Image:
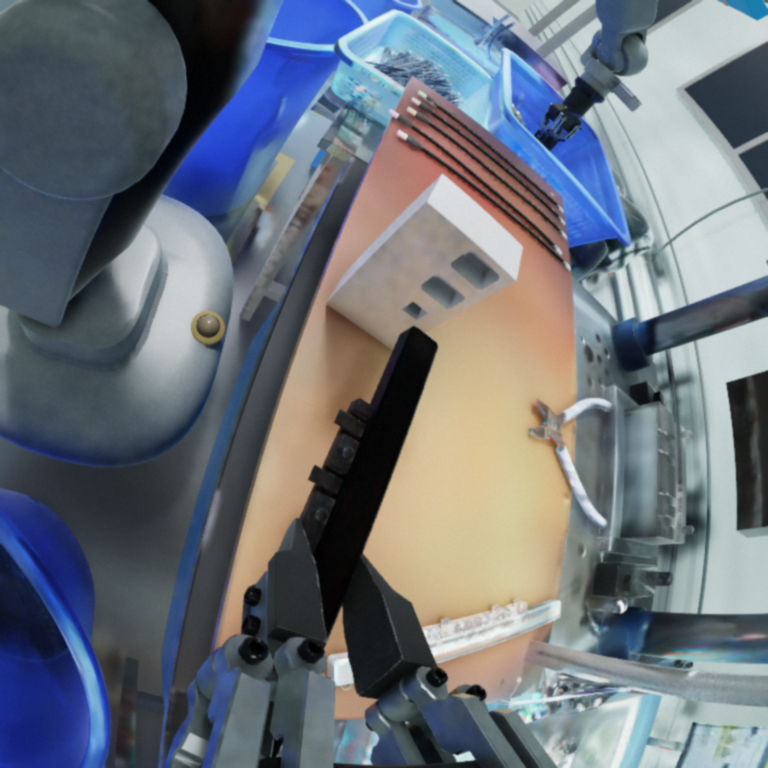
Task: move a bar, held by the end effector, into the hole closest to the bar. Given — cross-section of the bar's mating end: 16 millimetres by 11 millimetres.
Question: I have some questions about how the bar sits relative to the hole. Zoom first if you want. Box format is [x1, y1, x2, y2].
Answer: [330, 250, 520, 440]
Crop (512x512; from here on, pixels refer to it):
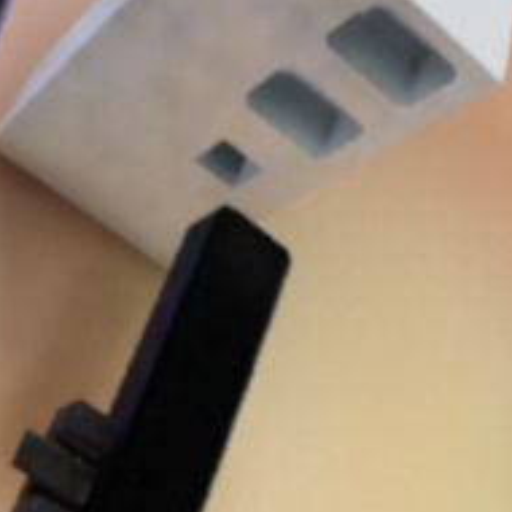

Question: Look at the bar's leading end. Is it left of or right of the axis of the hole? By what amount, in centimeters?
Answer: Left, 0.20 cm

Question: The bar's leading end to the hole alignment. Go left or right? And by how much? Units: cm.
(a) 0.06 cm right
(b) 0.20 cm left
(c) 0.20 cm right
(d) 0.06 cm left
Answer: c

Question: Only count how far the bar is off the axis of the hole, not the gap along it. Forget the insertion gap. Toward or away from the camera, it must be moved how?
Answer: Toward the camera

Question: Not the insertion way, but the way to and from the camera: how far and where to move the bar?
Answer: 3.5 mm closer to the camera

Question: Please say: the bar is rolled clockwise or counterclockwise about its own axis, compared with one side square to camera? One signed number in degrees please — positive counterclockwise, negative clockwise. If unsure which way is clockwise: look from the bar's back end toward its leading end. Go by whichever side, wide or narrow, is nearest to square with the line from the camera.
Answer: -26.2
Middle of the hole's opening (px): x=303, y=114
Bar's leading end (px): x=243, y=235
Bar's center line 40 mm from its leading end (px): x=163, y=441
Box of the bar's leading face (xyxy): [190, 196, 298, 272]
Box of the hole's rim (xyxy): [238, 63, 369, 162]
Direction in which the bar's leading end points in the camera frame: [0.34, -0.81, 0.48]
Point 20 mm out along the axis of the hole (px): x=272, y=196
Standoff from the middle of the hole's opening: 2.70 cm
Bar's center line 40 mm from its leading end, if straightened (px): x=161, y=442
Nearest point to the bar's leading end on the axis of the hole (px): x=259, y=228
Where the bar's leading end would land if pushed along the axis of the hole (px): x=288, y=123
